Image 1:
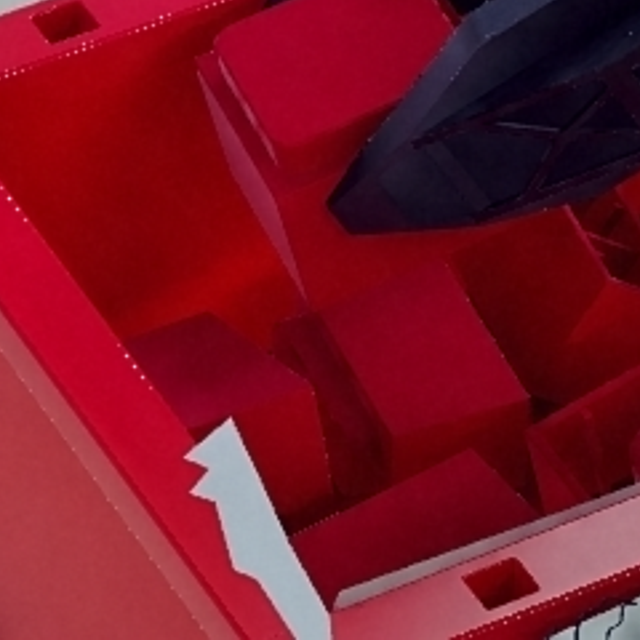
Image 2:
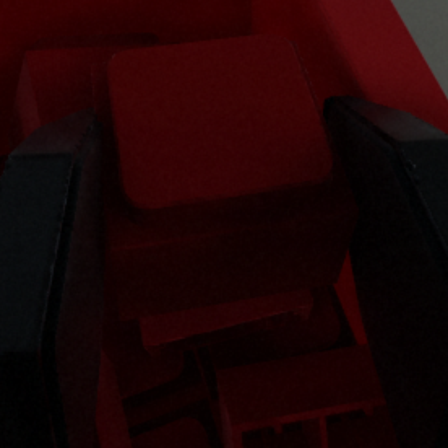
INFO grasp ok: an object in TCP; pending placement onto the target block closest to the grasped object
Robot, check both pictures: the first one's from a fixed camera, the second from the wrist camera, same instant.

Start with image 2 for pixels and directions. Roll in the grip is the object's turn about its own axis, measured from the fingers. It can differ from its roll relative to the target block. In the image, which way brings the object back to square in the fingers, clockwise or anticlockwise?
clockwise

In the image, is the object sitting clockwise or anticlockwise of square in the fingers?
anticlockwise

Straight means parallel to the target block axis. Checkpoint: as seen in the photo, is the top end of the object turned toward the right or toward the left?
right

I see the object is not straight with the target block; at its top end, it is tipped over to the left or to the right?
It is tipped to the right.

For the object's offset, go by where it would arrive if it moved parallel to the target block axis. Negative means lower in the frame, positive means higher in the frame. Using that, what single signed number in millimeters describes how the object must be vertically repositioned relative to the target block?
-3.7 mm

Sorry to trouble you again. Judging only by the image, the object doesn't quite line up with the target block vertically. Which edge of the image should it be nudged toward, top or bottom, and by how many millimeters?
Bottom, 3.7 mm

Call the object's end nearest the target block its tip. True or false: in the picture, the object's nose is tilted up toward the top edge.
False

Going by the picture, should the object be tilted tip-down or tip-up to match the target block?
tip-up

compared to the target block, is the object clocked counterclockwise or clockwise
clockwise
